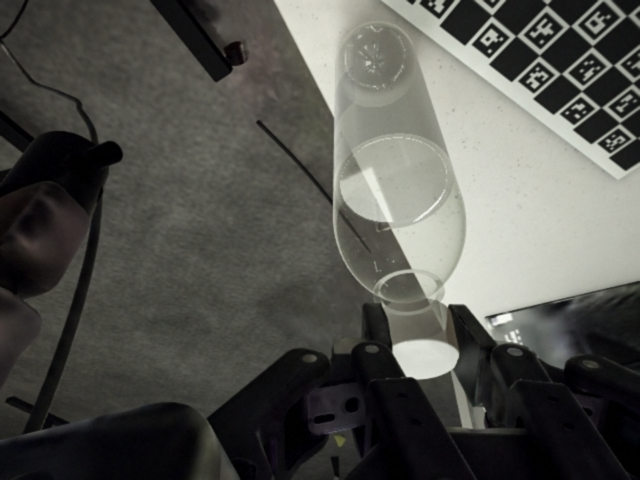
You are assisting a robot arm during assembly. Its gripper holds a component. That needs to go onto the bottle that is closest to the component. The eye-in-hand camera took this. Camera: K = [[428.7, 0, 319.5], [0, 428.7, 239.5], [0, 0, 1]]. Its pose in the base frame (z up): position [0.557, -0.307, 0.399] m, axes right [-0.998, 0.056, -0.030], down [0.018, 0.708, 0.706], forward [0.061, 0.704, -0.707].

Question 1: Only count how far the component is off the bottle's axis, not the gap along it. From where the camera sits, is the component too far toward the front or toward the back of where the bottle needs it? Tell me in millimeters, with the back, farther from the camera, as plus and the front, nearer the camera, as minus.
-19.6 mm
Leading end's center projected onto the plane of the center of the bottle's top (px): (405, 268)
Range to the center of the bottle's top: 20.7 cm

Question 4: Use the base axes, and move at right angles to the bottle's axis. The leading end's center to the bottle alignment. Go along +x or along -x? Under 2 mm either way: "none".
-x

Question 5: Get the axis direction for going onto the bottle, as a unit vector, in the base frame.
[0.00, 0.00, -1.00]
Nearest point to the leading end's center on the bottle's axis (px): (416, 346)

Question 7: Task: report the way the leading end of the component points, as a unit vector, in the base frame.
[0.00, -0.01, -1.00]
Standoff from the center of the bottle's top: 26.9 mm
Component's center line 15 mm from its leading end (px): (418, 354)

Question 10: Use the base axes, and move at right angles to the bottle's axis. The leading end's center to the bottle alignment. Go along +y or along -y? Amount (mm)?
+y, 19.3 mm
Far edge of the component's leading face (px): (415, 339)
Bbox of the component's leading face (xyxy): [375, 297, 451, 340]
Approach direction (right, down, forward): [0.03, -0.71, 0.71]
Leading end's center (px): (413, 320)
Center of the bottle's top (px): (408, 295)

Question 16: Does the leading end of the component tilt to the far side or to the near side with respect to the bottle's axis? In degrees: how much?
Near side, 1°
